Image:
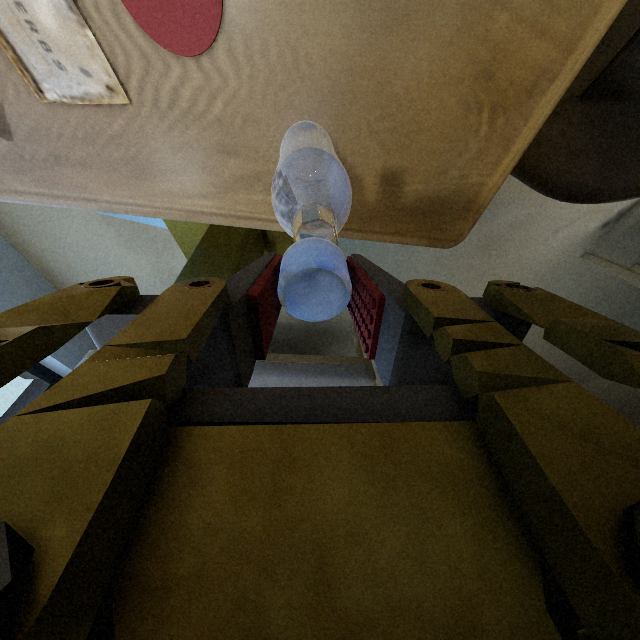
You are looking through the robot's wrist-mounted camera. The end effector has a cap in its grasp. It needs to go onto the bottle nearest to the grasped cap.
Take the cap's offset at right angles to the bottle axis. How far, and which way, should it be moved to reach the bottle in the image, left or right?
3 mm right
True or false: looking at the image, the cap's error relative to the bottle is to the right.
False
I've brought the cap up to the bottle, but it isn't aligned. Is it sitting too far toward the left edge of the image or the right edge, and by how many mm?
The left edge, 3 mm
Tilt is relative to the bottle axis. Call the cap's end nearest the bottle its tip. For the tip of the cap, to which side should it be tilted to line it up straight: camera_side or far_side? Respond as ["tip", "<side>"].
["tip", "camera_side"]
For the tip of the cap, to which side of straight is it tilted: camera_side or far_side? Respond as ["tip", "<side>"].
["tip", "far_side"]
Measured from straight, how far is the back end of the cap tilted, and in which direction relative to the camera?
6°, toward the camera
